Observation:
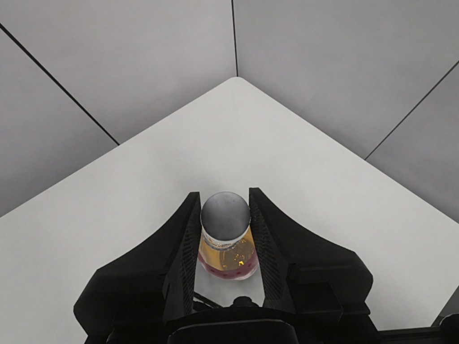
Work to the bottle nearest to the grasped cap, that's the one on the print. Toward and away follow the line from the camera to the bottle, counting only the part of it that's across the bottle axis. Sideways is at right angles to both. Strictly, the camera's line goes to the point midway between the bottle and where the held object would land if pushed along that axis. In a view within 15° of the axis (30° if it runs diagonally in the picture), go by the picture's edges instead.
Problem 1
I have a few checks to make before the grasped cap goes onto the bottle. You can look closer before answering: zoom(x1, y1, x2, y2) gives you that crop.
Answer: zoom(180, 170, 280, 270)
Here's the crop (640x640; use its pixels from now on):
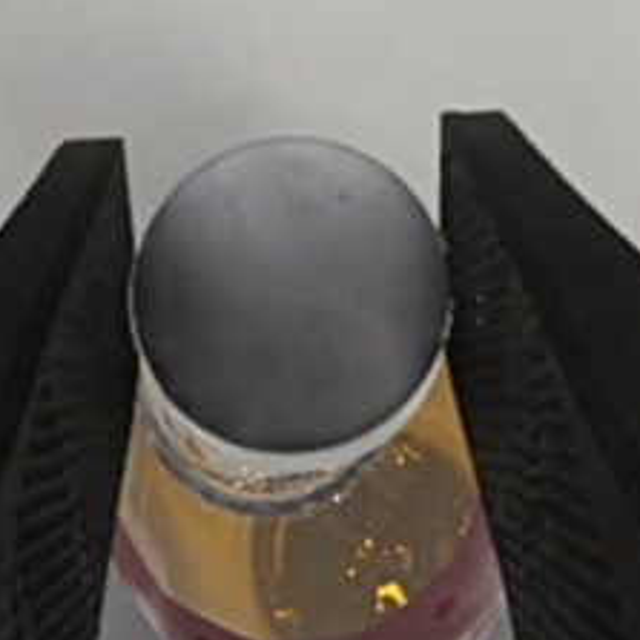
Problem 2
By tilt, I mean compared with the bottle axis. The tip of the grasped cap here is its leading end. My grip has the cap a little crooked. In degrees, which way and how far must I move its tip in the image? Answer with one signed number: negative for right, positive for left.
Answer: -3°
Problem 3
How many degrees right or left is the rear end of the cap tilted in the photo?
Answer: 3° right.
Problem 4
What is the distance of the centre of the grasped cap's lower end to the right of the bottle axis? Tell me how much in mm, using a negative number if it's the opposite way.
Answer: 5
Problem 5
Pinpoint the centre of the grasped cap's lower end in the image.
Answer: (295, 315)
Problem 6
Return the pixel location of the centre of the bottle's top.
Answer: (250, 342)
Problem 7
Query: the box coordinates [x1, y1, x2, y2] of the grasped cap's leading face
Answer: [147, 176, 443, 472]
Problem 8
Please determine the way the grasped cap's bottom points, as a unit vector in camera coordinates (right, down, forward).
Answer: [0.03, 0.47, 0.88]
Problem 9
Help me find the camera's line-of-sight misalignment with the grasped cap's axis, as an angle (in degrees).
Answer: 14°
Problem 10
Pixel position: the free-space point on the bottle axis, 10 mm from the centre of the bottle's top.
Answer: (235, 316)
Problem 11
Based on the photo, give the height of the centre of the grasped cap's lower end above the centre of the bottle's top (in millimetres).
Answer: 5 mm
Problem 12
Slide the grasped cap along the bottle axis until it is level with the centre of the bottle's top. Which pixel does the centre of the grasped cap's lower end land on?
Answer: (301, 329)
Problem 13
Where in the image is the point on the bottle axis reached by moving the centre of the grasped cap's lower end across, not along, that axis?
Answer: (243, 329)
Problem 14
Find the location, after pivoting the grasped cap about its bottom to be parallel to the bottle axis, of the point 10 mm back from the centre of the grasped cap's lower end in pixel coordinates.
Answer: (283, 287)
